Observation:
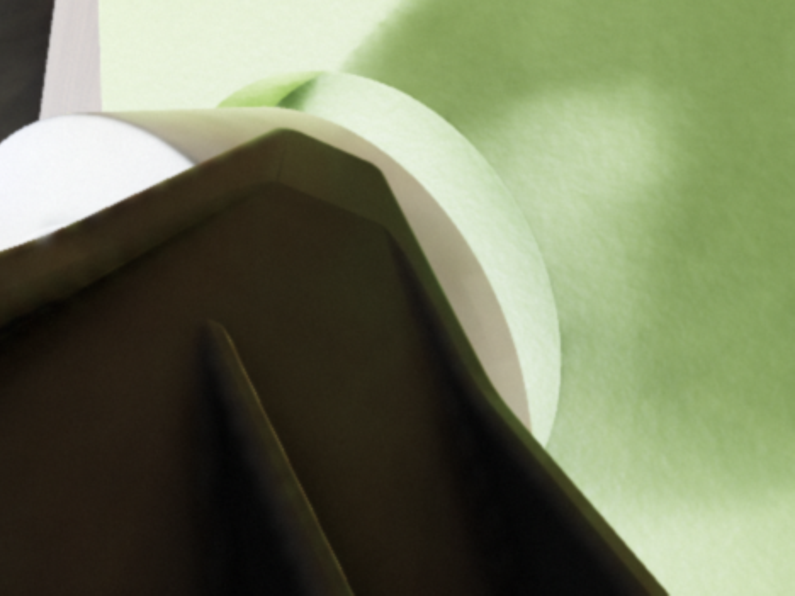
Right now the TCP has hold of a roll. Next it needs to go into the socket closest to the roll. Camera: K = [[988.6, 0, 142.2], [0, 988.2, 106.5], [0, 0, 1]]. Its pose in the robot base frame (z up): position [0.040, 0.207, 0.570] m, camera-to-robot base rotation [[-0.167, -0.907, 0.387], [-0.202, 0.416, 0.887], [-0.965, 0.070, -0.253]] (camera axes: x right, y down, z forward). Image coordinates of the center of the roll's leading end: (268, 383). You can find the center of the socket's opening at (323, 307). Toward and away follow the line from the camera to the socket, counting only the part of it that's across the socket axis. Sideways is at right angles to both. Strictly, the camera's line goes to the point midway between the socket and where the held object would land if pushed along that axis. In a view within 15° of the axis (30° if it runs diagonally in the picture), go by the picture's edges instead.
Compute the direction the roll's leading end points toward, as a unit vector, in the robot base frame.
[0.15, 0.43, -0.89]
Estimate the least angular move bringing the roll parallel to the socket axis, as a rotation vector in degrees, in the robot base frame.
[0, -4, -2]
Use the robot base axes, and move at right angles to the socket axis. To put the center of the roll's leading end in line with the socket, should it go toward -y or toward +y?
+y
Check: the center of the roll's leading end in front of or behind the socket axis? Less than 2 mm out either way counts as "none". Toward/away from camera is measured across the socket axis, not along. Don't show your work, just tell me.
in front
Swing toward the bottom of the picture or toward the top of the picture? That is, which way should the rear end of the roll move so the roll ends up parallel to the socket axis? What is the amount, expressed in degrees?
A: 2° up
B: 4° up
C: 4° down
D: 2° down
C
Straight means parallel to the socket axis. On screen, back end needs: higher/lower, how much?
Lower, 4°
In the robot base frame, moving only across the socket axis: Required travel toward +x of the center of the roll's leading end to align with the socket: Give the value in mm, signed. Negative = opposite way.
5.7
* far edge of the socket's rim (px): (177, 371)
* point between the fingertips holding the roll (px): (135, 344)
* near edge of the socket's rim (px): (525, 218)
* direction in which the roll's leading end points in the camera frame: [0.75, -0.02, 0.66]
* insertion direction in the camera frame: [0.72, -0.09, 0.69]
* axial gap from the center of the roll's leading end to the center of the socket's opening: 22.7 mm
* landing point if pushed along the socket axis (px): (374, 335)
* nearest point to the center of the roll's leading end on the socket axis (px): (215, 349)
